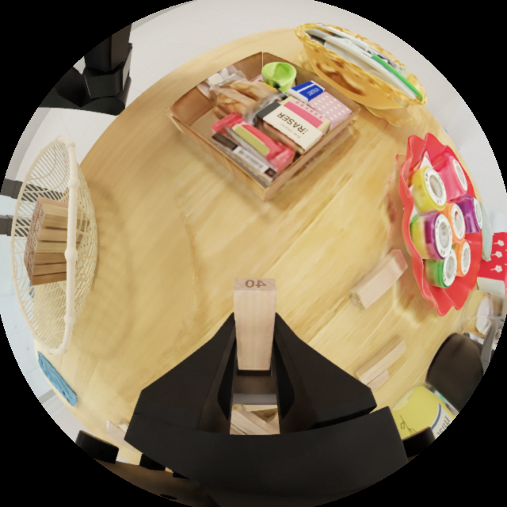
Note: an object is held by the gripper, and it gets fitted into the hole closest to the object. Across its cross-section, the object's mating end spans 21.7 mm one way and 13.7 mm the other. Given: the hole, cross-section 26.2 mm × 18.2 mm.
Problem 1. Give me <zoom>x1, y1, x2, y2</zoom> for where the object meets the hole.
<zoom>180, 260, 320, 400</zoom>
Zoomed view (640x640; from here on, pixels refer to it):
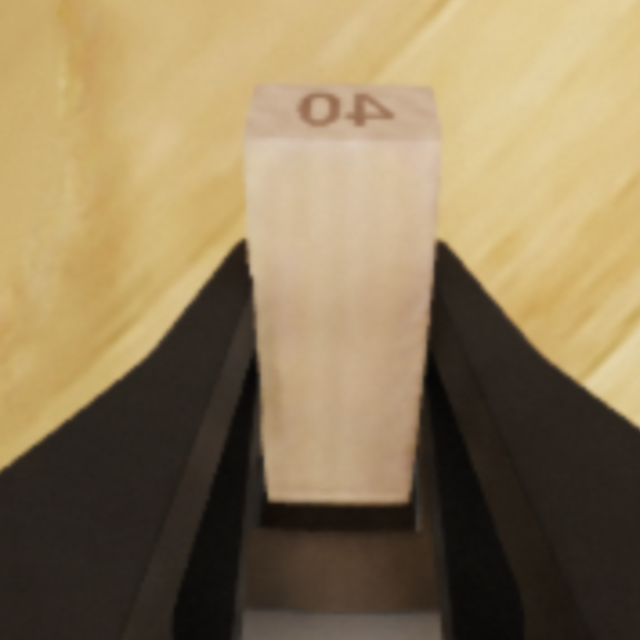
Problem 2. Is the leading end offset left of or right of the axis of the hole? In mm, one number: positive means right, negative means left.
0.1
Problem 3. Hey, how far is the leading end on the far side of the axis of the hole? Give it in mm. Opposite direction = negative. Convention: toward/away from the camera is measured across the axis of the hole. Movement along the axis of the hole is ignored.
0.1
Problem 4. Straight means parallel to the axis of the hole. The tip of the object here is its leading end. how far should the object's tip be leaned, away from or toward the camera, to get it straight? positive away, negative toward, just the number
+7°
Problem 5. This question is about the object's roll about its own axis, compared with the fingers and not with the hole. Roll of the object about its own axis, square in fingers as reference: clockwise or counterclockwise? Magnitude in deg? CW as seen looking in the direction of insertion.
1° clockwise
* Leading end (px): [339, 472]
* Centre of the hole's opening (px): [338, 483]
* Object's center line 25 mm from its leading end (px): [340, 367]
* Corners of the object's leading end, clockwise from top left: [273, 439], [405, 441], [409, 505], [267, 503]
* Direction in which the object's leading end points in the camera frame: [-0.01, 0.95, 0.31]
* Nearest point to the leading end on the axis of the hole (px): [338, 472]
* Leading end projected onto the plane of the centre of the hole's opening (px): [339, 483]
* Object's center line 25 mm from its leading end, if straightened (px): [339, 382]
